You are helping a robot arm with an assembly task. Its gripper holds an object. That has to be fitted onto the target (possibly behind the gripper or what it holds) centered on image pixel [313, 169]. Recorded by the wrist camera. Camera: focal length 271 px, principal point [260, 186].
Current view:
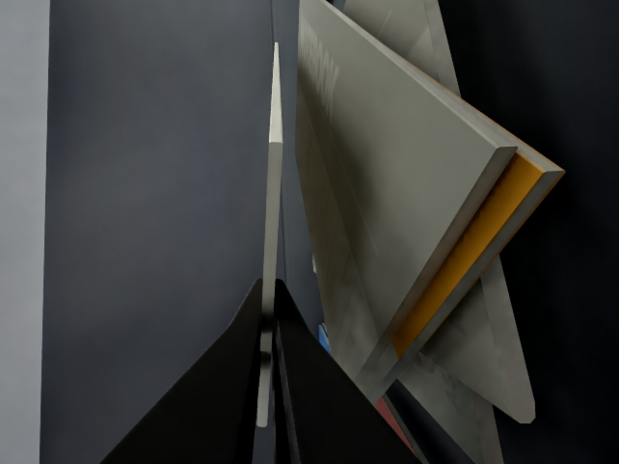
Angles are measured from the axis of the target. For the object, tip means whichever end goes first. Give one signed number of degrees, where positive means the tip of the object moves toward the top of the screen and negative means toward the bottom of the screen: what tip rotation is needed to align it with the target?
5

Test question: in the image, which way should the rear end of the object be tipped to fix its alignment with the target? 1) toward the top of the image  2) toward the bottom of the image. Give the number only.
2

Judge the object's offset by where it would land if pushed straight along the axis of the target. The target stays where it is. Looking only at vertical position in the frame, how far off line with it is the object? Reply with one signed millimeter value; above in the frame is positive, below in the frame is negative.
-6.3 mm

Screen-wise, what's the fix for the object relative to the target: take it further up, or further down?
Take it further up on the screen.
